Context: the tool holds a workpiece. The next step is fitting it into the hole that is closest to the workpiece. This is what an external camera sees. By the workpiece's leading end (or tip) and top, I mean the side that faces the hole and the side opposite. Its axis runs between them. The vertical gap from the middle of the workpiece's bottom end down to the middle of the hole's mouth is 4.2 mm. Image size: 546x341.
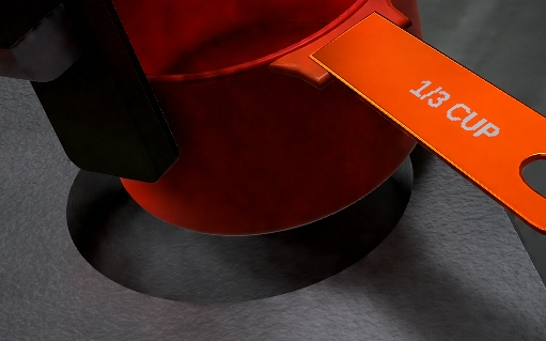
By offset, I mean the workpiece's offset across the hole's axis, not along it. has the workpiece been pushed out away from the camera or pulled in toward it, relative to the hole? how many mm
pushed out away from the camera, 11.3 mm
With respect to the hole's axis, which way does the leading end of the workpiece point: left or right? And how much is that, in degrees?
7 degrees right
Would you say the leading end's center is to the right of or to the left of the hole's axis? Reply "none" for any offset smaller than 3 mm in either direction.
right
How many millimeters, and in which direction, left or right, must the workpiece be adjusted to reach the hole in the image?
8.2 mm, left
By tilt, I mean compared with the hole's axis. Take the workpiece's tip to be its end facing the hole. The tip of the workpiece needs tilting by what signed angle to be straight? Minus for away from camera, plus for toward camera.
+4°
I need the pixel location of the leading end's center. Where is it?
(274, 127)
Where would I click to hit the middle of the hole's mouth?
(239, 187)
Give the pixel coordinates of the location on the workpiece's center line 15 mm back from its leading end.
(255, 66)
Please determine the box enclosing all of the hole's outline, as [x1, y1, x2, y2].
[67, 87, 413, 302]
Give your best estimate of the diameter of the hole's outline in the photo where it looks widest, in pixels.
349
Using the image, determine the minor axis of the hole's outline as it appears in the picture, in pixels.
210
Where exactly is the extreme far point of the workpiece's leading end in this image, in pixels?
(257, 33)
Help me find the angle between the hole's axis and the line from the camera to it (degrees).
53
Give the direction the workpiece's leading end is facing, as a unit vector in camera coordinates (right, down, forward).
[0.22, 0.71, 0.67]
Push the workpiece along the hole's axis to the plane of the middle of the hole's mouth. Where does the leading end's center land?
(277, 145)
